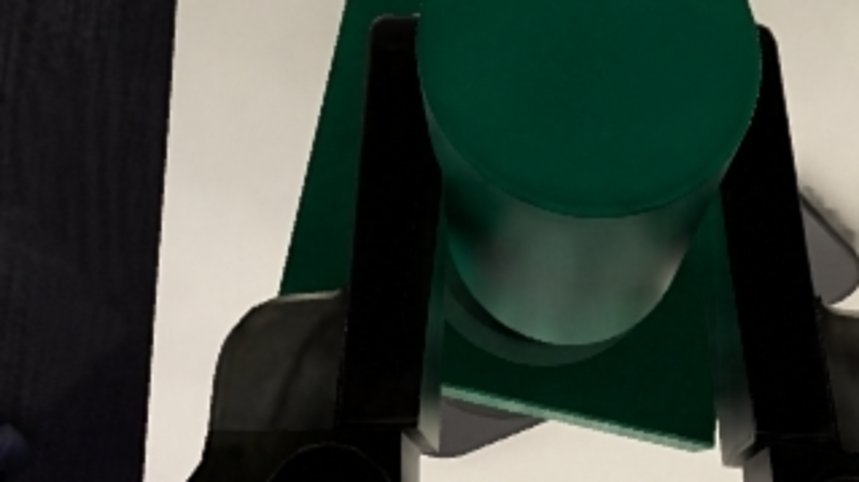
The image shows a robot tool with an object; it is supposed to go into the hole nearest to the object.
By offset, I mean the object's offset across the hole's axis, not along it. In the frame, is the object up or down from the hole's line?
It's down from the line in the frame.
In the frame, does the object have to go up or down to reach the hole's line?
It has to go up in the frame.
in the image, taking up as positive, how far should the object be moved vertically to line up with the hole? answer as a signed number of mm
+4.7 mm
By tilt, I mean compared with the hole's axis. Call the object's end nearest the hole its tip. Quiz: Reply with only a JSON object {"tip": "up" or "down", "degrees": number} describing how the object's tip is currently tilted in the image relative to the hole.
{"tip": "down", "degrees": 4}
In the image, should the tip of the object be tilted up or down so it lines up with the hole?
up
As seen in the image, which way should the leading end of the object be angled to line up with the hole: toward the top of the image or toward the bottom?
top
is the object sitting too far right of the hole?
yes
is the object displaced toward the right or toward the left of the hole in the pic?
toward the right
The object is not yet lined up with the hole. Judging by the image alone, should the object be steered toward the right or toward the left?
Toward the left
